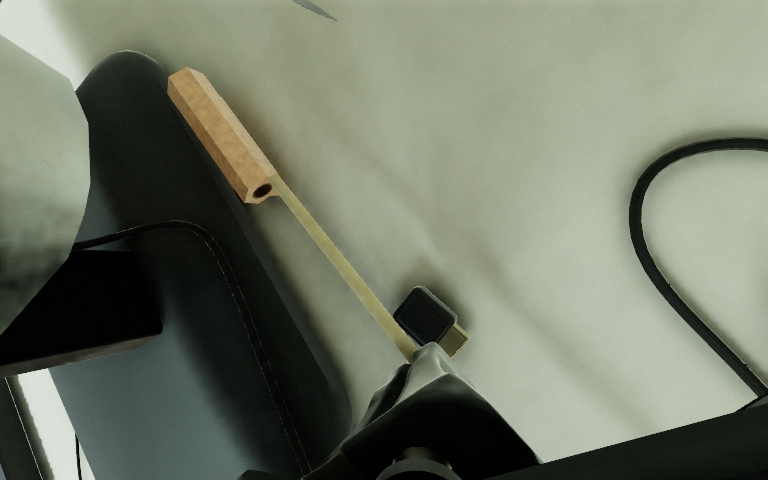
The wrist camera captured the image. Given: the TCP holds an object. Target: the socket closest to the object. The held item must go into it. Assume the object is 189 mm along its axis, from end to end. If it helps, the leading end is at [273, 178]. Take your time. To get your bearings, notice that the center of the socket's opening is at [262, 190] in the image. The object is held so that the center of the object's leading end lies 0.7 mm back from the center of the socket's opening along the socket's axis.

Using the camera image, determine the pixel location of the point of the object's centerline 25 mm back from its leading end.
[310, 225]
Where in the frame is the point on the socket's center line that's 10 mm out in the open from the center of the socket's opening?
[276, 210]
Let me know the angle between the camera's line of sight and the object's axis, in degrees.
57 degrees
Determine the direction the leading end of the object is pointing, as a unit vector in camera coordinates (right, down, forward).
[-0.62, -0.73, 0.31]
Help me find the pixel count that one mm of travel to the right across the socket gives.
2.6
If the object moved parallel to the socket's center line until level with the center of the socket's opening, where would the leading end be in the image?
[272, 176]
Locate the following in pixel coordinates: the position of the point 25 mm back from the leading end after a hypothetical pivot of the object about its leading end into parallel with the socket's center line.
[310, 228]
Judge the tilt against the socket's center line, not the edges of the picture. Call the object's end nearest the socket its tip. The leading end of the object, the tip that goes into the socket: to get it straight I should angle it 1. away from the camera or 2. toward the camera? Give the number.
2
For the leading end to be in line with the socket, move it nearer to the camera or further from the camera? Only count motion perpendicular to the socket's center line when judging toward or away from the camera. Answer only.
further
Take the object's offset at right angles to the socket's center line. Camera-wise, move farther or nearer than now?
Farther
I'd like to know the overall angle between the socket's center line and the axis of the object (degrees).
6 degrees
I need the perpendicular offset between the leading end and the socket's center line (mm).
7.9 mm
